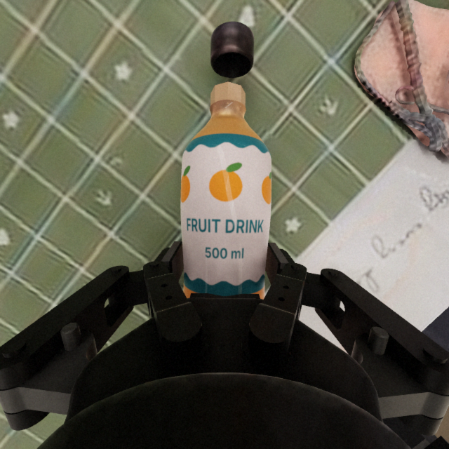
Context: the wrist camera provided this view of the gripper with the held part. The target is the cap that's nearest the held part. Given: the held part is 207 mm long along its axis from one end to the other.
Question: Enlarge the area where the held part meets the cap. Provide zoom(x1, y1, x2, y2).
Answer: zoom(140, 10, 340, 210)
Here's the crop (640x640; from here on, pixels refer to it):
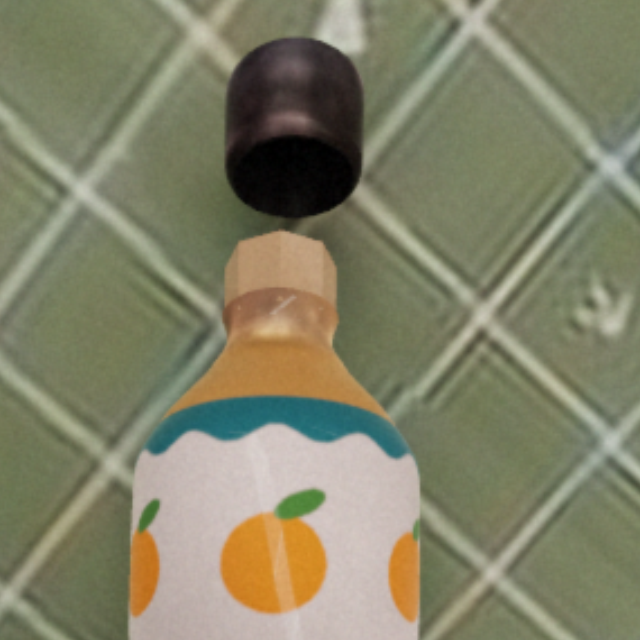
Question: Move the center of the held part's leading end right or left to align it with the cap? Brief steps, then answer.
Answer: Leading end at (280, 267), cap at (293, 180)
Gap along the axis ≈ 17.2 mm
Pushed straight in, it lands at (282, 183)
Its miss has a component of 11.1 px left
Scale that way ≈ 4.57 px/mm
Offset = 11.1 / 4.57 = 2.4 mm
Final answer: Right
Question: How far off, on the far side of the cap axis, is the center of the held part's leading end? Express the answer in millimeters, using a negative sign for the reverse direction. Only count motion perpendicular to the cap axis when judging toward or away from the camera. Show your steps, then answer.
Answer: Leading end at (280, 267), cap at (293, 180)
Gap along the axis ≈ 17.2 mm
Pushed straight in, it lands at (282, 183)
Its miss has a component of 2.4 px away from the camera
Scale that way ≈ 3.01 px/mm
Offset = 2.4 / 3.01 = 0.8 mm
Final answer: 0.8
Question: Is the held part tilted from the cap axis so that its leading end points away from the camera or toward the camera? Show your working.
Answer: If it were straight, the held part would be seen about 64° from end-on
It's seen about 59° from end-on
Its back end leans 64 - 59 = 5° toward the camera, so its leading end points away from the camera
Final answer: Away
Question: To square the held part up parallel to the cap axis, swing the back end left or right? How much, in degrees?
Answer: 0°
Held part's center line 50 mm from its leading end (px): (275, 494)
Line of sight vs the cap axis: 59°
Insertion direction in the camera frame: [0.02, -0.99, -0.14]
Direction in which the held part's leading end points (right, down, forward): [0.02, -1.00, -0.04]
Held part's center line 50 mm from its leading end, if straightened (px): (276, 498)
